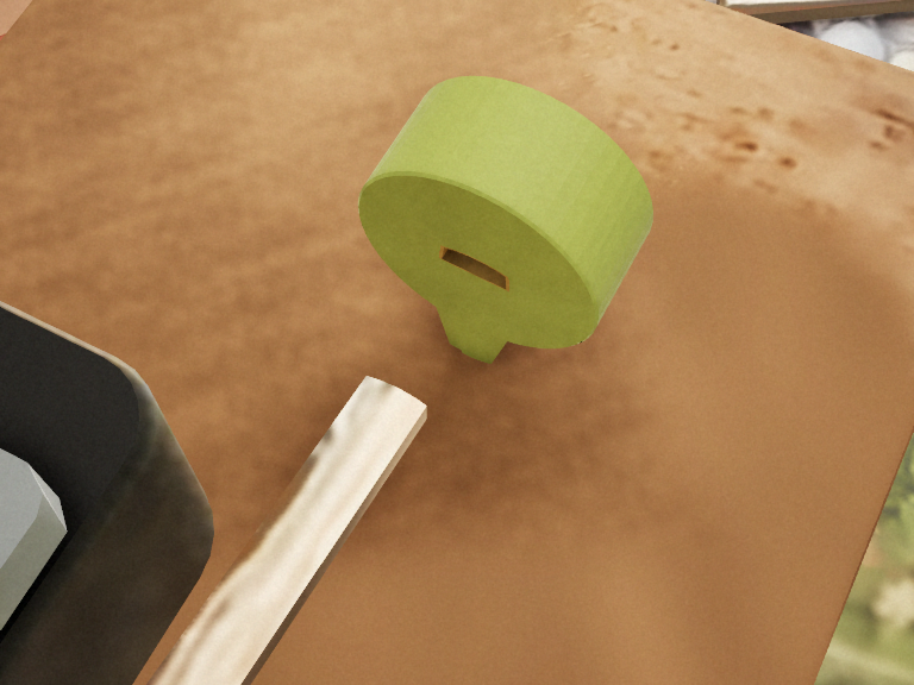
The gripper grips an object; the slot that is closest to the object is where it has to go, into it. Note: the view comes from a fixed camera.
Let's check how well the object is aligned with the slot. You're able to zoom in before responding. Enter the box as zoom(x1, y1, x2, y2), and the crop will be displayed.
zoom(200, 100, 710, 610)
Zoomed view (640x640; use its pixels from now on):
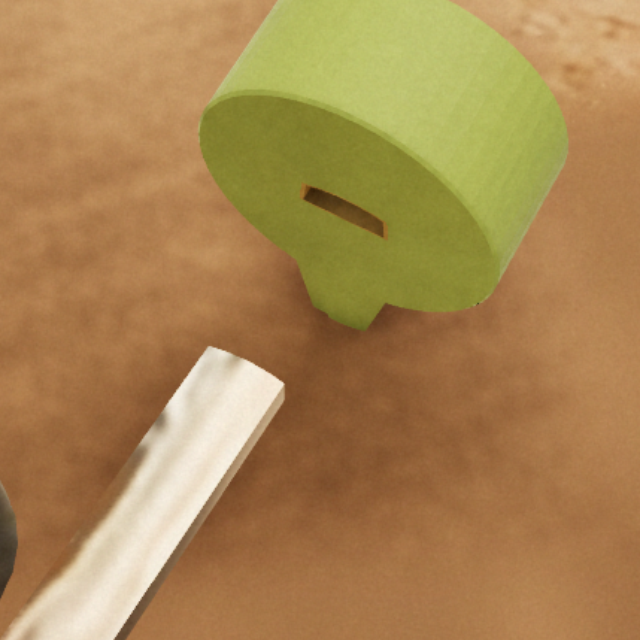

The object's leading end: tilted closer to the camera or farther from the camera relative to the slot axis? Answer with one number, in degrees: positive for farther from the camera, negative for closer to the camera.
11

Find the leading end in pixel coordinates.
(245, 370)

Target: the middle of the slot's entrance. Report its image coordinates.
(343, 209)

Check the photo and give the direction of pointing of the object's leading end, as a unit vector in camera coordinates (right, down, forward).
[0.46, -0.69, 0.56]

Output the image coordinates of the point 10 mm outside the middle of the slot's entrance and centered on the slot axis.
(311, 261)

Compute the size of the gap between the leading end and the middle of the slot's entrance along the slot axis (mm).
29.9

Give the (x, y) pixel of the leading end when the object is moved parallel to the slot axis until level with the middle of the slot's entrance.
(344, 209)

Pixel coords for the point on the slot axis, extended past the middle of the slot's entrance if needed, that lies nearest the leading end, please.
(244, 370)

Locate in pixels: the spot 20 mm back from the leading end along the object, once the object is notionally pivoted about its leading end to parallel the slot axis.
(174, 486)
